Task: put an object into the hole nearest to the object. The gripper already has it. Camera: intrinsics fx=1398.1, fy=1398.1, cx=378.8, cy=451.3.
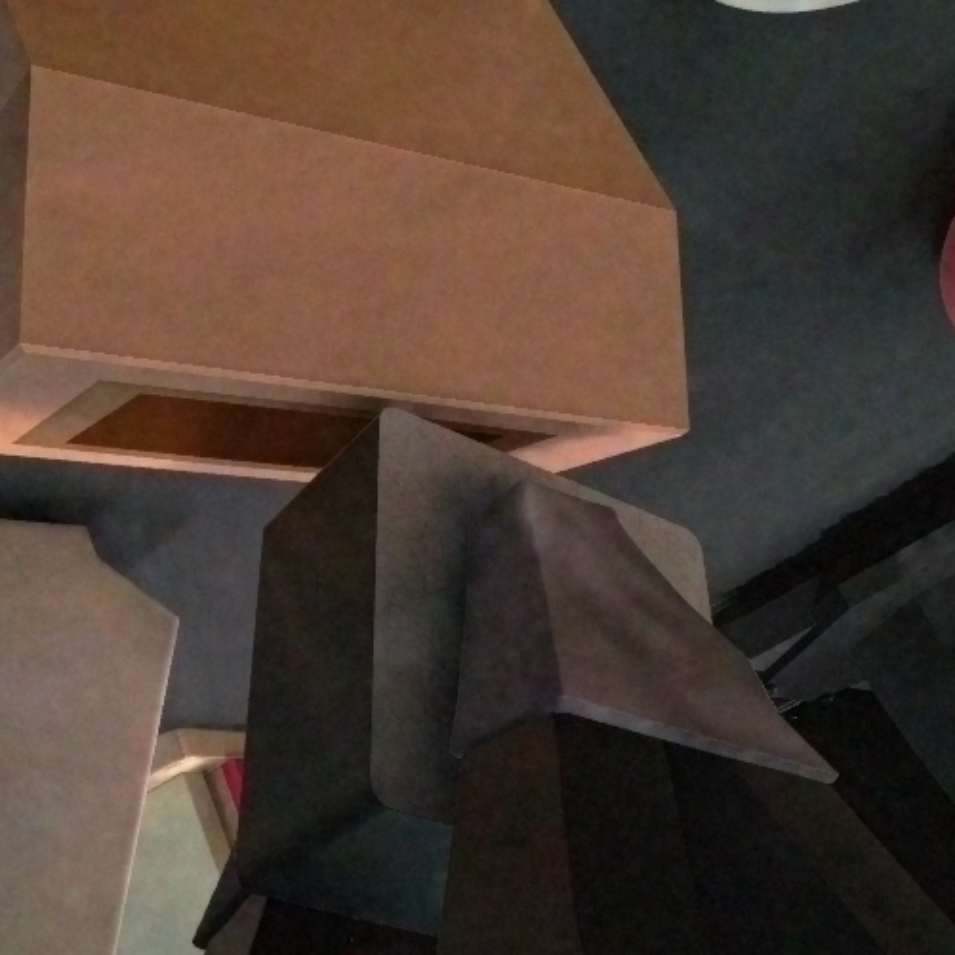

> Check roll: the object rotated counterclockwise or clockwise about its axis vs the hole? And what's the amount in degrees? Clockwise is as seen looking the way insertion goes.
3° clockwise
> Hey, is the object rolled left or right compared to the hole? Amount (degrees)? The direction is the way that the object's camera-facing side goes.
3° right
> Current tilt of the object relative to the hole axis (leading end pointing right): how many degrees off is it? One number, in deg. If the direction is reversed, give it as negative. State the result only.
2
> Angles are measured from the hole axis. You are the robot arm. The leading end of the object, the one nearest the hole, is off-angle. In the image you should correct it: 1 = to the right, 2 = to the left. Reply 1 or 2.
2
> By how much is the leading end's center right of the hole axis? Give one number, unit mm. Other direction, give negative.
19
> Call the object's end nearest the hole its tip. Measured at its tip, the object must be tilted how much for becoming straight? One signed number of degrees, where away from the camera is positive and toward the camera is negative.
-25°
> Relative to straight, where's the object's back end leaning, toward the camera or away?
It's leaning toward the camera.
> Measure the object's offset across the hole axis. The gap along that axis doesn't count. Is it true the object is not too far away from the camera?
Yes
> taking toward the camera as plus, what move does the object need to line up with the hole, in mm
-2 mm
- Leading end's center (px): [482, 524]
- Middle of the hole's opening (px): [284, 439]
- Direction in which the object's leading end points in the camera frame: [0.02, -0.80, 0.61]
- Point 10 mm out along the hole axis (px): [284, 539]
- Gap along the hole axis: 9 mm
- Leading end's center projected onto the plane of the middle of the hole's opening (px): [480, 433]
